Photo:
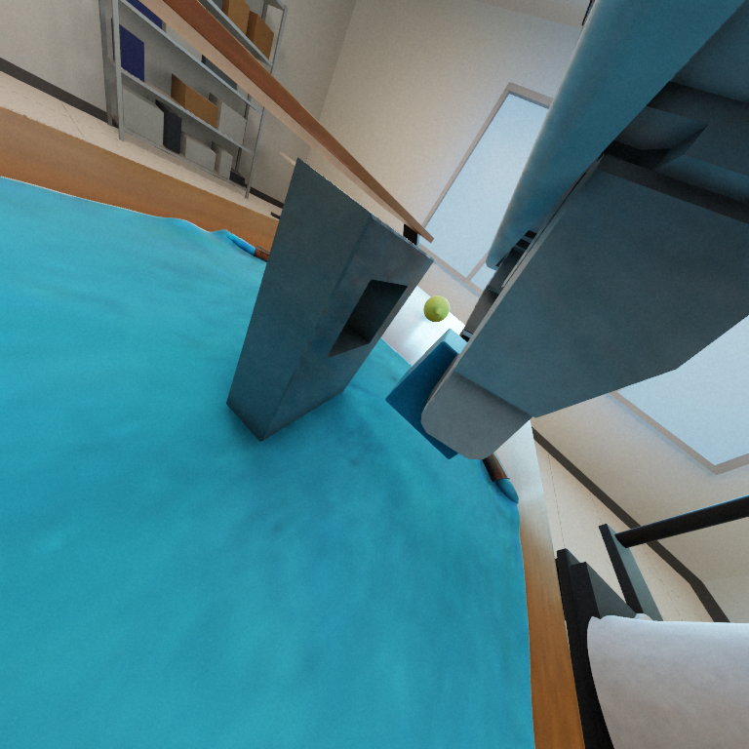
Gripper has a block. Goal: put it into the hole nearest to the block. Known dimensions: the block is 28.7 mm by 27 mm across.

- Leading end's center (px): (419, 360)
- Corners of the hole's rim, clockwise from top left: (370, 279), (408, 285), (369, 343), (325, 358)
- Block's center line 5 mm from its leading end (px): (429, 370)
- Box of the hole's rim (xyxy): [325, 279, 408, 358]
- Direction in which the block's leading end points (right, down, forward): [-0.73, -0.68, 0.06]
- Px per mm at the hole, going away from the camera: 0.9
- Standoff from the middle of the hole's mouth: 23.3 mm
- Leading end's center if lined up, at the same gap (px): (418, 361)
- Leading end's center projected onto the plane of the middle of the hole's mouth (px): (372, 319)

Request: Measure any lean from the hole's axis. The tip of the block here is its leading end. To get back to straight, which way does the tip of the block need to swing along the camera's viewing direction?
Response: Away from the camera

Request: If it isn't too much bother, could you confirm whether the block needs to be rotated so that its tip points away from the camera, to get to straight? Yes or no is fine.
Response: Yes

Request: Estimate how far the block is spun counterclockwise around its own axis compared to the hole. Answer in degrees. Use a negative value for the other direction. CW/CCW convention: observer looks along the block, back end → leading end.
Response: -2

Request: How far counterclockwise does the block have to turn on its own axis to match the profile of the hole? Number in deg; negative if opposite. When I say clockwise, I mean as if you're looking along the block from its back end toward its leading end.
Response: 2
